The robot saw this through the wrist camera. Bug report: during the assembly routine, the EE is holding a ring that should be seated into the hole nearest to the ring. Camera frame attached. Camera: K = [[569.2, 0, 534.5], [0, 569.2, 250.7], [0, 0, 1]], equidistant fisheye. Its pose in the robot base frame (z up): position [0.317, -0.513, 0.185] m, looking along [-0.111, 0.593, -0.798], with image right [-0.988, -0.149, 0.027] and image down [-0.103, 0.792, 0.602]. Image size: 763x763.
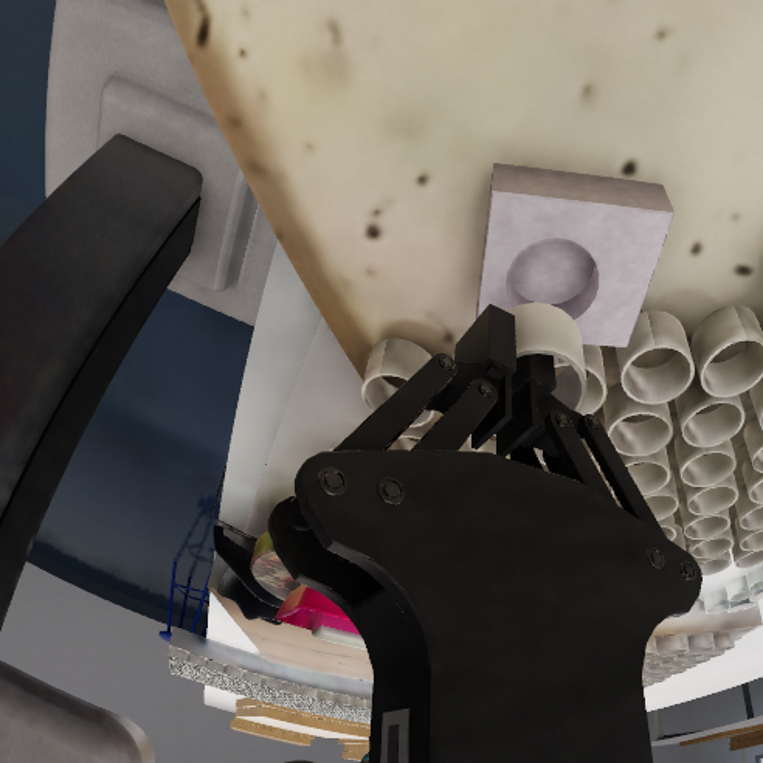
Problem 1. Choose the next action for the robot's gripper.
Move the ring 6.7 mm to the right and 5.5 mm toward the viewer. Then push it straight in.

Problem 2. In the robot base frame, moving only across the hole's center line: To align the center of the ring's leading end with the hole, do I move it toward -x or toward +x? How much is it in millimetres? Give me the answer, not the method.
5.5 mm -x

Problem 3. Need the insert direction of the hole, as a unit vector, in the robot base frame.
[0.00, 0.00, -1.00]

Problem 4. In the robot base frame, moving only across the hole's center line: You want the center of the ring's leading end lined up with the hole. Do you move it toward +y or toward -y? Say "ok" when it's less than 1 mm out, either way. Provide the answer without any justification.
-y
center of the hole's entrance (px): (552, 285)
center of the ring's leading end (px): (533, 346)
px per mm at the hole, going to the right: 3.2

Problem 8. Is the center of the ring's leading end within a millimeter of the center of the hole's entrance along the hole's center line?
no
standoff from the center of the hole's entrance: 20.4 mm
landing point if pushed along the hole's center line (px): (531, 299)
